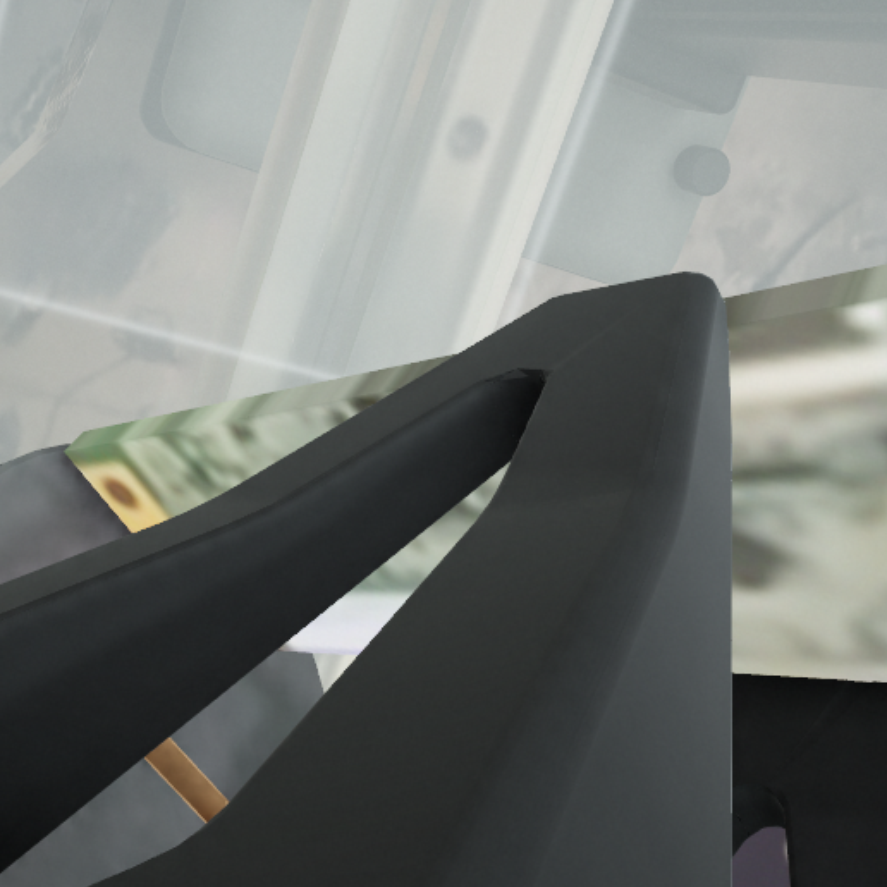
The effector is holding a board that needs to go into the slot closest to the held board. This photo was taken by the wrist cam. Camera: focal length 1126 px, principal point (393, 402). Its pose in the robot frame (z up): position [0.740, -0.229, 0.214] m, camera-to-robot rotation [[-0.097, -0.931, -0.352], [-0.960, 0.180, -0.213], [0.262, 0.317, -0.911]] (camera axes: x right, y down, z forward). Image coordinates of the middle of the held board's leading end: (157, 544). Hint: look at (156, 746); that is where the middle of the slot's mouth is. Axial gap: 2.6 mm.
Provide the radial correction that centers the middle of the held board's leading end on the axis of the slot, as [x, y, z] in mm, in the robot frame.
[-18.5, 2.7, 17.1]

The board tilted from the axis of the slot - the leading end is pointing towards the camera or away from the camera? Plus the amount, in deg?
16° away

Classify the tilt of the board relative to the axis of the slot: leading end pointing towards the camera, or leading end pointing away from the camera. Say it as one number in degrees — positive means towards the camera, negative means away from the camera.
-16

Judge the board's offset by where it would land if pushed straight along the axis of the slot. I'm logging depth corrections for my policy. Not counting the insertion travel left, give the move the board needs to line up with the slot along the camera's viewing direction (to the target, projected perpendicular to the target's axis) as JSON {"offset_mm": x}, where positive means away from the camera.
{"offset_mm": -7.0}

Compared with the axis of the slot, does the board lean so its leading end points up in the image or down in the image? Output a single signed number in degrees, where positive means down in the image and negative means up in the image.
-11

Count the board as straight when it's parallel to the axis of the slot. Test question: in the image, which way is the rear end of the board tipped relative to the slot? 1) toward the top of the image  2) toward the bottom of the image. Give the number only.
2

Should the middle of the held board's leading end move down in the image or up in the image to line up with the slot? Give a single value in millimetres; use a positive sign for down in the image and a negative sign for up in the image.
24.3

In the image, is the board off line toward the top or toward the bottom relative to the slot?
Toward the top

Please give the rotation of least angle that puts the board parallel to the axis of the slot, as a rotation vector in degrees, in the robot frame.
[18, 8, 0]
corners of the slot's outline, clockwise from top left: (70, 631), (245, 822), (235, 851), (53, 659)
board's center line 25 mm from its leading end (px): (280, 537)
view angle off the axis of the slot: 48°
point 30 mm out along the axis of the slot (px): (355, 697)
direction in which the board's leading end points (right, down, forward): [-0.71, 0.12, 0.69]
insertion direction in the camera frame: [-0.84, 0.32, 0.44]
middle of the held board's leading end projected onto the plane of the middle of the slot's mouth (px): (143, 549)
